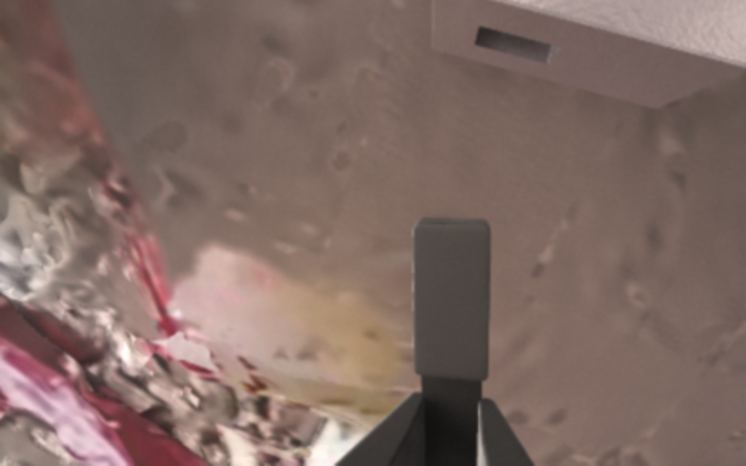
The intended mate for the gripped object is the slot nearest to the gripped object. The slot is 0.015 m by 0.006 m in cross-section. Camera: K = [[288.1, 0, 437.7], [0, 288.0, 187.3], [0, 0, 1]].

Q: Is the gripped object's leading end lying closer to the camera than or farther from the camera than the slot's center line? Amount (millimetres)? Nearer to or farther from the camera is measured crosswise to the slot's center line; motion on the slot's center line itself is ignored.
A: Farther, 1.4 mm
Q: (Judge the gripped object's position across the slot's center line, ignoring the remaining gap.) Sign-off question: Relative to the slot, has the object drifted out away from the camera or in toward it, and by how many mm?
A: Out away from the camera, 1.4 mm
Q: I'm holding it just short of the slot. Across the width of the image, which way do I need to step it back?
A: To the right.
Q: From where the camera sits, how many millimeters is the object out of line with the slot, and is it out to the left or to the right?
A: 3.3 mm, to the left
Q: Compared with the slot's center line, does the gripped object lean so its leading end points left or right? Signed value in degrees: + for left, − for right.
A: +14
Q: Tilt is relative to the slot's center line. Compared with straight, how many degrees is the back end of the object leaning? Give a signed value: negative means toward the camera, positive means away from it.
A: +12°
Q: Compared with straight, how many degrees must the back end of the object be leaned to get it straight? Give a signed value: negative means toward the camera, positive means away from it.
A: -12°
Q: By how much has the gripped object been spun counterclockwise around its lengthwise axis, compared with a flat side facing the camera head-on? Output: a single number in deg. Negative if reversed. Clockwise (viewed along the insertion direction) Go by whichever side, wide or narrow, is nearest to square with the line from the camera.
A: +4
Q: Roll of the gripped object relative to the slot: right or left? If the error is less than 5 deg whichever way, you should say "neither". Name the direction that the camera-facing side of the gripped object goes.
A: Left
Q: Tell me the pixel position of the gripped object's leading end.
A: (452, 220)
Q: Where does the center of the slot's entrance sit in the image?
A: (515, 46)
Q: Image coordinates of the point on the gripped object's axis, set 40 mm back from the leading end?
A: (451, 416)
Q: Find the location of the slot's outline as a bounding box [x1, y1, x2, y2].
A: [474, 25, 561, 64]
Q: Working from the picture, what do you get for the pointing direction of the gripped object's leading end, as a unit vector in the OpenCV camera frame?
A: [0.00, -0.99, -0.12]
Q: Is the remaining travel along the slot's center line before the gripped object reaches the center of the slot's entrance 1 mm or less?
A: No
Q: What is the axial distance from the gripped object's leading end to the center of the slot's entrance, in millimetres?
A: 34.3 mm
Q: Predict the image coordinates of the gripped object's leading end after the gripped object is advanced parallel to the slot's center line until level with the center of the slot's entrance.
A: (496, 47)
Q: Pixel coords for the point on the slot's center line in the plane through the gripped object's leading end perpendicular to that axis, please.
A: (469, 225)
